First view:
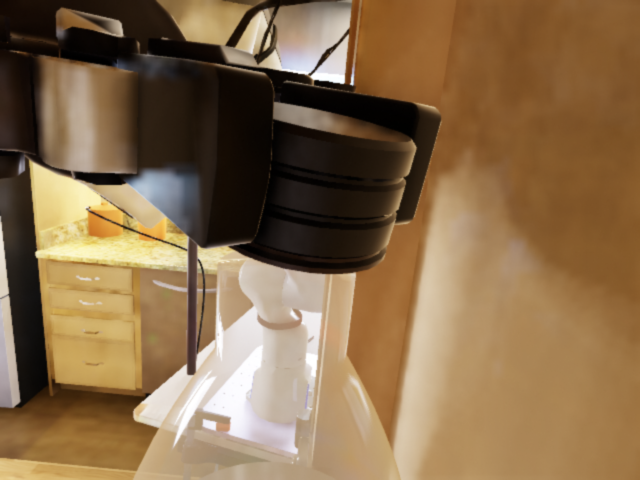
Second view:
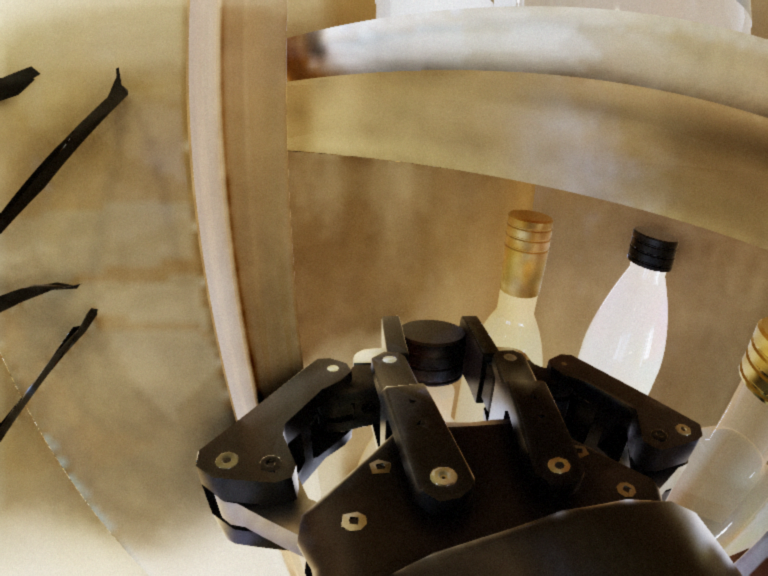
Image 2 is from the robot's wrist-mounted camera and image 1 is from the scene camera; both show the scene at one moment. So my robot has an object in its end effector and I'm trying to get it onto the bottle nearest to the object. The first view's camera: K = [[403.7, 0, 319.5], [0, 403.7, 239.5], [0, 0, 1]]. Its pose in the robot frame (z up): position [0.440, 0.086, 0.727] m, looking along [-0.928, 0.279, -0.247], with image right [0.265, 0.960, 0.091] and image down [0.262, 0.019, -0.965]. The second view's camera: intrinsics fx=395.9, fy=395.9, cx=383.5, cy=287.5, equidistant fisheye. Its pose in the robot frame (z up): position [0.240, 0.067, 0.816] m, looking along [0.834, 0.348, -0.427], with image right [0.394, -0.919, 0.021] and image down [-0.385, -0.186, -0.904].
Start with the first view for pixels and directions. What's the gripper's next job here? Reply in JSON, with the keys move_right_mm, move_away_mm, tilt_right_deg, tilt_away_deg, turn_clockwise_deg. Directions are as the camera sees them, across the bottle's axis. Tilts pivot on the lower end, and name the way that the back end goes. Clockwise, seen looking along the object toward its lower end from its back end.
{"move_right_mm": -1.6, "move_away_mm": 3.9, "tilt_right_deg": -6, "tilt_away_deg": 8, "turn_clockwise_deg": 0}
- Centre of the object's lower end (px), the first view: (299, 231)
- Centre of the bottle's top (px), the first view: (287, 265)
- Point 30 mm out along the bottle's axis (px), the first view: (300, 92)
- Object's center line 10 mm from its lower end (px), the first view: (310, 174)
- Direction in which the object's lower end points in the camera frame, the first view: [-0.20, 0.90, 0.38]
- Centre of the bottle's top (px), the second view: (426, 389)
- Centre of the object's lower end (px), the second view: (429, 370)
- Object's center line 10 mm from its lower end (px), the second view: (430, 350)
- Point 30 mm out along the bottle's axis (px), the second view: (432, 331)
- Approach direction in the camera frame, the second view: [-0.02, 0.90, 0.43]
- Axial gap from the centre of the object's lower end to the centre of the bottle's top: 7.4 mm
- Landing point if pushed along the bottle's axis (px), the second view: (427, 383)
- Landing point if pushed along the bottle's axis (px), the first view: (296, 273)
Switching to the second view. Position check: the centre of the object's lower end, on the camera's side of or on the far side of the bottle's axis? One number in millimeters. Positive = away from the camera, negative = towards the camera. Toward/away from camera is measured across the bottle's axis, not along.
4.2
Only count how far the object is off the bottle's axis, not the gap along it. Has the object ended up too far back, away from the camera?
Yes
